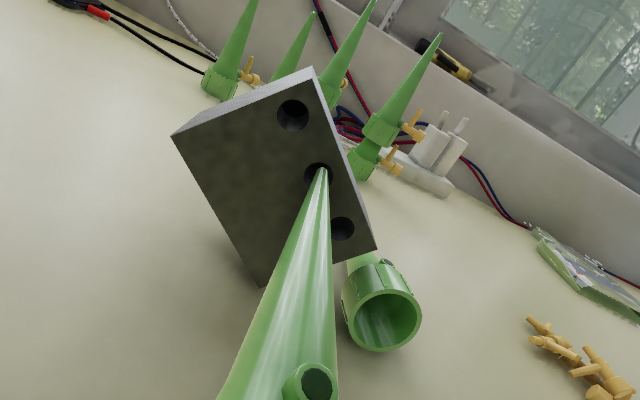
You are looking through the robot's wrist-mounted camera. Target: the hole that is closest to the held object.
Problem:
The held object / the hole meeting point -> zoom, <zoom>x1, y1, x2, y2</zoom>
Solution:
<zoom>270, 120, 380, 230</zoom>
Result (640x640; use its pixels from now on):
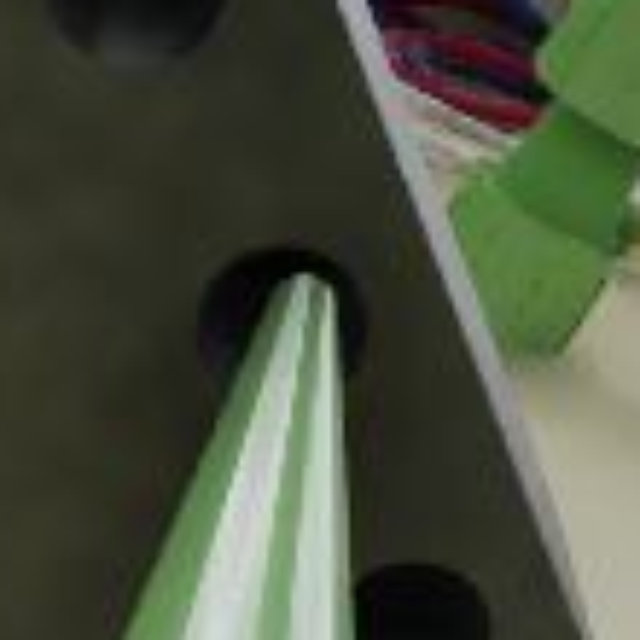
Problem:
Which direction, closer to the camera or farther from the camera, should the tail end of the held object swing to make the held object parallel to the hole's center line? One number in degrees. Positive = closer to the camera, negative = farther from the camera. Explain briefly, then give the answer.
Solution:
Leading end at [305, 295]
30 mm back along its center line: [244, 620]
If it were straight, that would be at [322, 532]
The difference has a component of 90.0 px farther from the camera
At about 19.04 px/mm, that's 90.0 / 19.04 = 4.7 mm
Its tail end leans asin(4.7 / 30) = 9° that way, so its leading end points closer to the camera
Final answer: 9
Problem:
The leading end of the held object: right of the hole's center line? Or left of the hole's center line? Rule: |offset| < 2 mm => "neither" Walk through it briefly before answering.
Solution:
Leading end at [305, 295], hole at [282, 328]
Gap along the axis ≈ 2.3 mm
Pushed straight in, it lands at [304, 281]
Its miss has a component of 24.9 px right
Scale that way ≈ 16.8 px/mm
Offset = 24.9 / 16.8 = 1.5 mm
Final answer: neither
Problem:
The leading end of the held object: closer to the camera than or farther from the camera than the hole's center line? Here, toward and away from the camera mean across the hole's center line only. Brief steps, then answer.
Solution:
Leading end at [305, 295], hole at [282, 328]
Gap along the axis ≈ 2.3 mm
Pushed straight in, it lands at [304, 281]
Its miss has a component of 46.1 px closer to the camera
Scale that way ≈ 15.69 px/mm
Offset = 46.1 / 15.69 = 2.9 mm
Final answer: closer
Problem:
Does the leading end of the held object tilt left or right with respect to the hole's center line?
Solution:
right
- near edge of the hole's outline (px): [277, 246]
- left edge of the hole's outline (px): [195, 333]
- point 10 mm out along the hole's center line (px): [285, 396]
